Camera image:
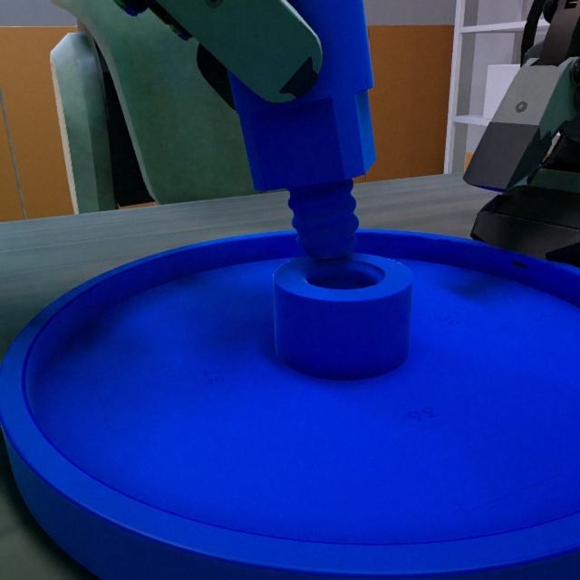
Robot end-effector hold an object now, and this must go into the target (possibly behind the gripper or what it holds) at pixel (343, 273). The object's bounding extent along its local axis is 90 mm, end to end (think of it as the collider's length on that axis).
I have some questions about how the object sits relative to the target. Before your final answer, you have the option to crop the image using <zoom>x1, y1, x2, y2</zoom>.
<zoom>230, 90, 500, 360</zoom>
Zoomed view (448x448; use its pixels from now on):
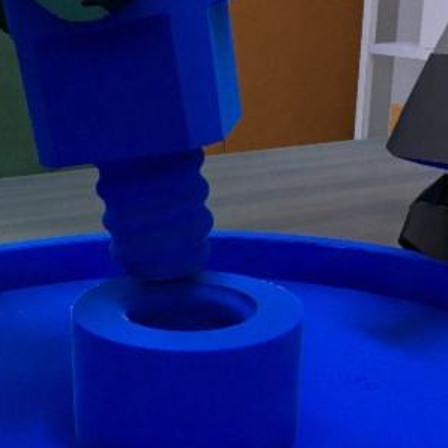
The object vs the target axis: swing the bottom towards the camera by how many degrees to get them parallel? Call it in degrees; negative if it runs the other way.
-1
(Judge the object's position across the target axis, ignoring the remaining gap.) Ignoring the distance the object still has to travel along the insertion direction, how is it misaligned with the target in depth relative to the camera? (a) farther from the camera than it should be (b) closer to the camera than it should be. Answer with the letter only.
a
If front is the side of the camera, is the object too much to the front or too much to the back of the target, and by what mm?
Too much to the back, 16.5 mm.
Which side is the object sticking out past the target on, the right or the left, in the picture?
left
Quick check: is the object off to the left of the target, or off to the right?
It's off to the left.
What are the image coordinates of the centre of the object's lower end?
(167,267)
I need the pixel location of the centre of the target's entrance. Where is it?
(188,305)
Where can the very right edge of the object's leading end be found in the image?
(210,260)
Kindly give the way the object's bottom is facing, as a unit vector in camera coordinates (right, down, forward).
[0.18, 0.92, 0.33]
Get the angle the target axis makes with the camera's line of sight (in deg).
70
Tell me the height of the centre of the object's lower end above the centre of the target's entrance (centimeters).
0.21
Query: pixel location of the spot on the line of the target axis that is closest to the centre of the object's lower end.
(188,294)
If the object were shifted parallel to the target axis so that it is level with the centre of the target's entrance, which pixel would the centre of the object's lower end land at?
(167,277)
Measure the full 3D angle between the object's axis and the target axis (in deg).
9
